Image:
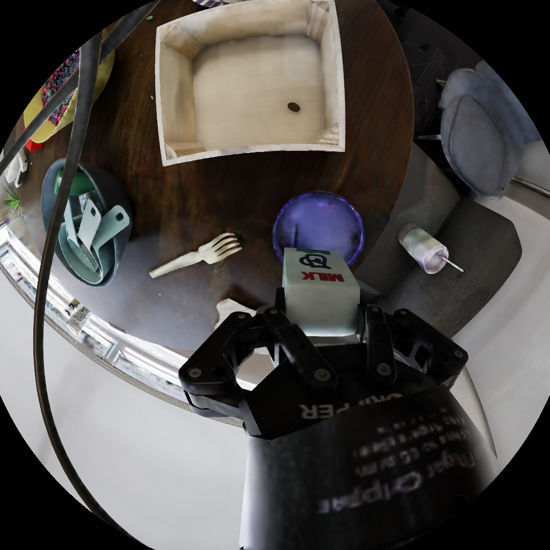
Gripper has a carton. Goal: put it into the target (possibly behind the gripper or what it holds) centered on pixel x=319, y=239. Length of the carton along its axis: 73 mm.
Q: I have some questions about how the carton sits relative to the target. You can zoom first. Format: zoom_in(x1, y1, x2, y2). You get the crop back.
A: zoom_in(190, 140, 420, 370)
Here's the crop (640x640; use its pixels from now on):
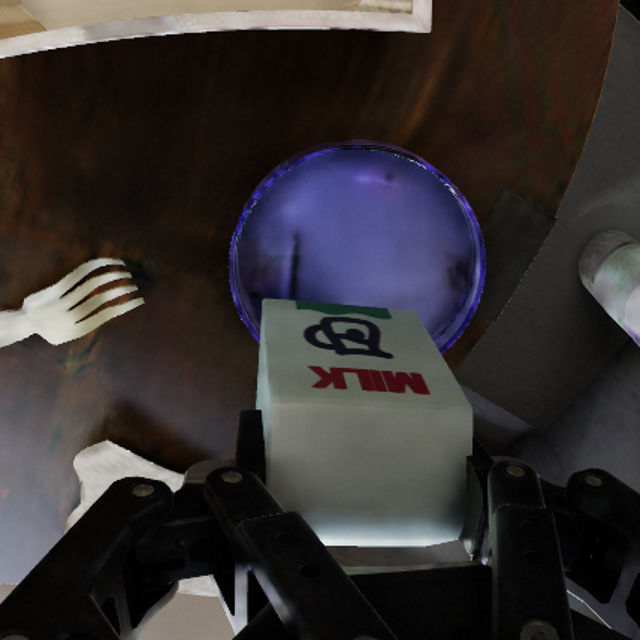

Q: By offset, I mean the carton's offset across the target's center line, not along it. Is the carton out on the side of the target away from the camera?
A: Yes

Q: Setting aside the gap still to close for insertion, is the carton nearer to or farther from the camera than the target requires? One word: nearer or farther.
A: farther

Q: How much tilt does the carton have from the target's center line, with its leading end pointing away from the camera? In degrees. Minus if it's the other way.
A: 1

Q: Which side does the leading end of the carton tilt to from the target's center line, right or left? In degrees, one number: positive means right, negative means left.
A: -4

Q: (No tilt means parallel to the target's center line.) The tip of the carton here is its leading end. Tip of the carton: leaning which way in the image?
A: Left

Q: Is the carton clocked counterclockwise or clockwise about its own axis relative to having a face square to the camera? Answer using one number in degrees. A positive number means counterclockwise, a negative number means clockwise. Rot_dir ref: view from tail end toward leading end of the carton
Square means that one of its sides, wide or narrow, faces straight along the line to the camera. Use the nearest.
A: -19
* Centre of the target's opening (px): (359, 275)
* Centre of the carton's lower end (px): (332, 369)
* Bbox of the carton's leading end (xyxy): [251, 296, 419, 431]
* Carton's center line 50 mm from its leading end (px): (353, 467)
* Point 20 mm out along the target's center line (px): (366, 301)
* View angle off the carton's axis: 33 degrees
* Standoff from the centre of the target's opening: 26 mm
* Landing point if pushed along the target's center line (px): (328, 331)
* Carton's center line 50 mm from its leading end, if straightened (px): (341, 472)
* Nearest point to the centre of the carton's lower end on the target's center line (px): (368, 309)
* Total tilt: 4 degrees
